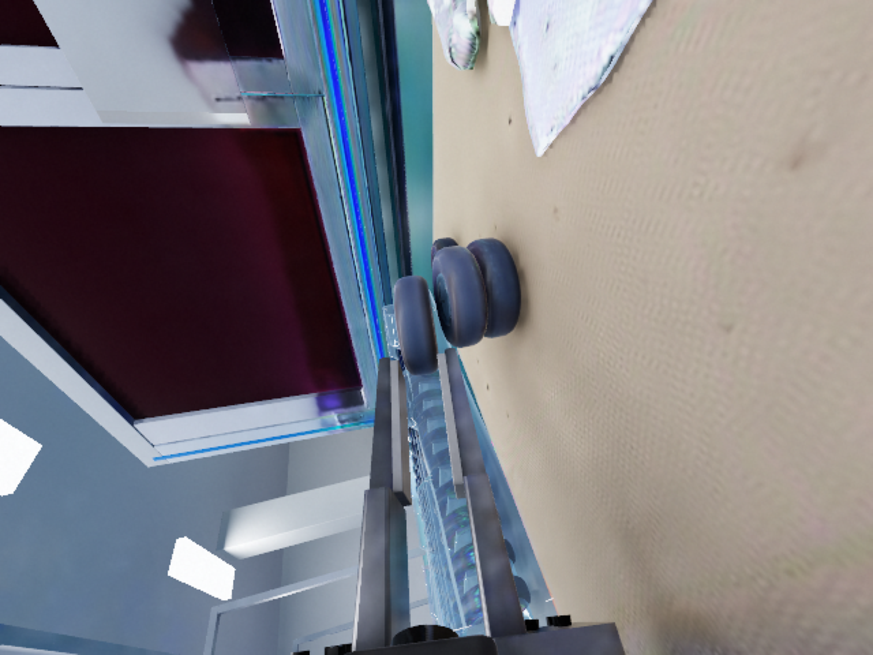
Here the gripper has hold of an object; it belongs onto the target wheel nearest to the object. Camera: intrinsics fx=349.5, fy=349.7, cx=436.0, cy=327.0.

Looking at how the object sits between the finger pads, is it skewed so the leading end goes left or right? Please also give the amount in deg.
Right, 90 degrees
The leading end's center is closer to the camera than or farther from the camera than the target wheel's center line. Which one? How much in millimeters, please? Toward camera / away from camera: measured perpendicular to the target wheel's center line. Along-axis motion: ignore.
Hard to tell from this view: probably between 0.0 mm and 13.0 mm farther. A closer look or another angle would help.
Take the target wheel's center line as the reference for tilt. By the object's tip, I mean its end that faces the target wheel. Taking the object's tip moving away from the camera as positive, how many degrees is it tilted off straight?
-10°
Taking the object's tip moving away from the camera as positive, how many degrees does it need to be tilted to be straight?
10°
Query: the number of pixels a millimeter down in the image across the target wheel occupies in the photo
2.3
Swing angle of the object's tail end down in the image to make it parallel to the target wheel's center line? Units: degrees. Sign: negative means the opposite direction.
+1
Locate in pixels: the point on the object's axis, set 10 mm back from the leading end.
(411, 326)
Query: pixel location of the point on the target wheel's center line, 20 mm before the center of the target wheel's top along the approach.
(395, 307)
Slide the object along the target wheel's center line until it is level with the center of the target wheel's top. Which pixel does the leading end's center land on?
(443, 321)
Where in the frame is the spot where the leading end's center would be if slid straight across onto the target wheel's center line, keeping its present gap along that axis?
(431, 301)
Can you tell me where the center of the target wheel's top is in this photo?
(441, 299)
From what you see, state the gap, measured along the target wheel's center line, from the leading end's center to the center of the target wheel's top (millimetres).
4.4 mm
